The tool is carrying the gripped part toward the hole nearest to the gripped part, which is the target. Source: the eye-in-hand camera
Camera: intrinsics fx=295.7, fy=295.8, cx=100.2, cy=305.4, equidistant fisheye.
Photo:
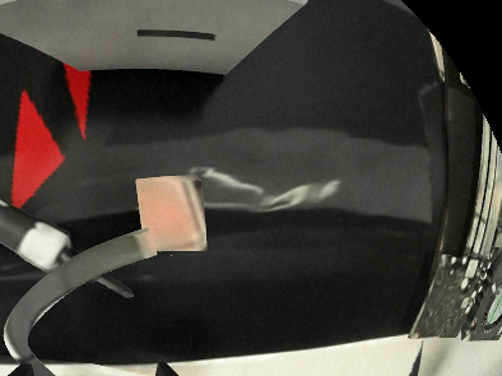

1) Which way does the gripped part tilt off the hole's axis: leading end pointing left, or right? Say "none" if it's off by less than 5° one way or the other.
none
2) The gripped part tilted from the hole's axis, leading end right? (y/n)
yes
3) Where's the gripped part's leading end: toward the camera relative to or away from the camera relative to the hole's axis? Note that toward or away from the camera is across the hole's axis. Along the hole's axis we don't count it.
toward
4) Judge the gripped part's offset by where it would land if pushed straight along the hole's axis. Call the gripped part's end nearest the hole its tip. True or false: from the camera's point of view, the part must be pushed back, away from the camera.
True
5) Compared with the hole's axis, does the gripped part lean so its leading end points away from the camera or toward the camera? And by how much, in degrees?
toward, 7°
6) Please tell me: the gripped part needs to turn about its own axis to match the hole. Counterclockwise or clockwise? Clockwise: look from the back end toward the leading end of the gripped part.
counterclockwise
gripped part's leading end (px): (173, 175)
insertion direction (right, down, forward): [-0.02, -0.83, -0.56]
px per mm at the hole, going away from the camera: 1.3
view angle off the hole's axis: 71°
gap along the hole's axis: 3.41 cm
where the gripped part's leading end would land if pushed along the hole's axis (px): (175, 28)
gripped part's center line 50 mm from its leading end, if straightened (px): (157, 348)
